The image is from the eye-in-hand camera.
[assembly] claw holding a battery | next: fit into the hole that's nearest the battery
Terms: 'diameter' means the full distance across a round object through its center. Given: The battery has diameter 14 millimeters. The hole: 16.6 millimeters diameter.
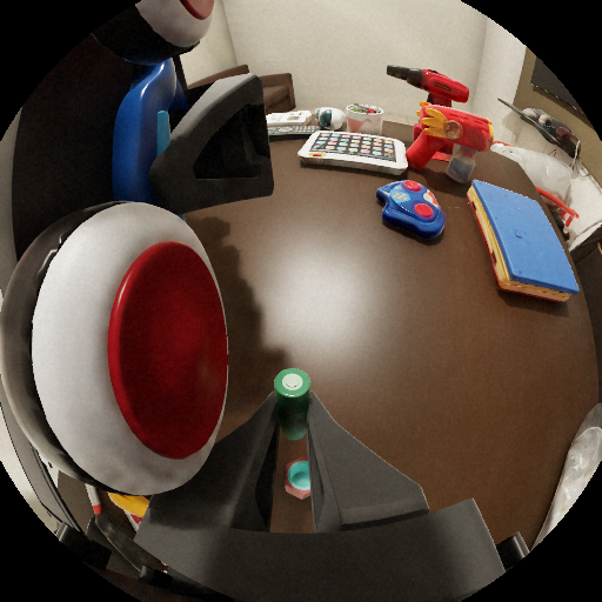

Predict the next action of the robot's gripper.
Shift the battery 6.9 mm right and 21.2 mm down in the image. Then slide it straight in.
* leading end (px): (293, 429)
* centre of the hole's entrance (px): (304, 475)
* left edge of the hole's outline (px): (290, 474)
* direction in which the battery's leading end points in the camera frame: [-0.02, 0.80, 0.60]

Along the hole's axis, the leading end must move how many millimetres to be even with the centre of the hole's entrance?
Unclear when looking along the axis: roughly 19 to 36 mm. A look from the side would help.
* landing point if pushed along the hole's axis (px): (293, 444)
